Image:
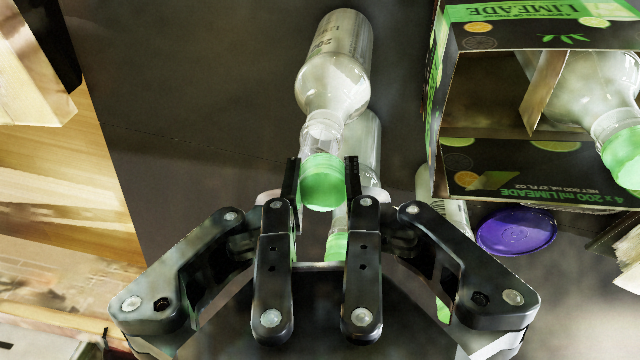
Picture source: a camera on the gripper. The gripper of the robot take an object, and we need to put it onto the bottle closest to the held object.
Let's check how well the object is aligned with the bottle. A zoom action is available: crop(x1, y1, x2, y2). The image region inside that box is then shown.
crop(270, 100, 370, 200)
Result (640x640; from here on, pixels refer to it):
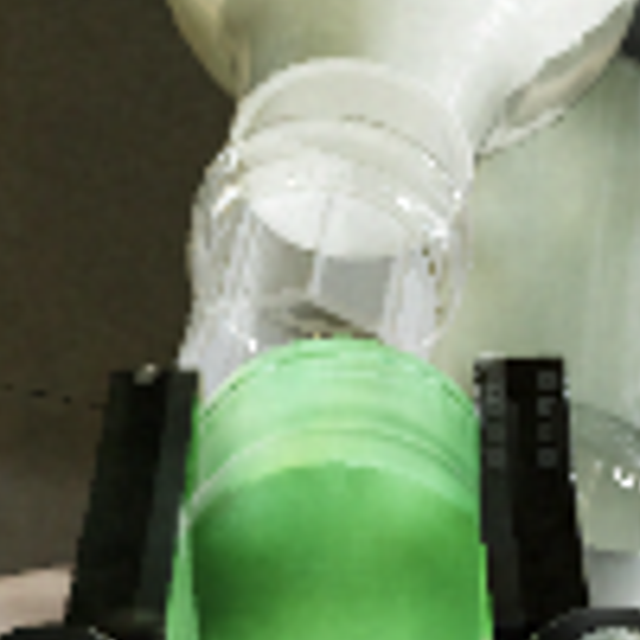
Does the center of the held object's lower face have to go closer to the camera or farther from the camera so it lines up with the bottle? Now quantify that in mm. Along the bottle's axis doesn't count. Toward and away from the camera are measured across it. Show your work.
Leading end at [338, 463], bottle at [299, 382]
Gap along the axis ≈ 3.6 mm
Pushed straight on, it lands at [344, 434]
Its miss has a component of 41.9 px farther from the camera
Scale that way ≈ 8.86 px/mm
Offset = 41.9 / 8.86 = 4.7 mm
Final answer: Closer, 4.7 mm
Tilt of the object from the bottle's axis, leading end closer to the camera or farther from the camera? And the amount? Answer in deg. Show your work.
Leading end at [338, 463]
10 mm back along its center line: [338, 537]
If it were straight, that would be at [321, 548]
The difference has a component of 13.1 px closer to the camera
At about 8.76 px/mm, that's 13.1 / 8.76 = 1.5 mm
Its back end leans asin(1.5 / 10) = 9° that way, so its leading end points farther from the camera
Final answer: Farther, 9°
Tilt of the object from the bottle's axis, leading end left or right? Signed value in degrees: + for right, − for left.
-6
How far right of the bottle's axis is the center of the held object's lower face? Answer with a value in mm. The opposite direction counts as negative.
+4.6
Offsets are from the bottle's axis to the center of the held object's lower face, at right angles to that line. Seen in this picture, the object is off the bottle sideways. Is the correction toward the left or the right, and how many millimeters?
Toward the left, 4.6 mm
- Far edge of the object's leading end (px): [315, 580]
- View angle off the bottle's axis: 42°
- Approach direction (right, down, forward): [0.14, -0.69, 0.71]
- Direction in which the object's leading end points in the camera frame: [0.01, -0.60, 0.80]
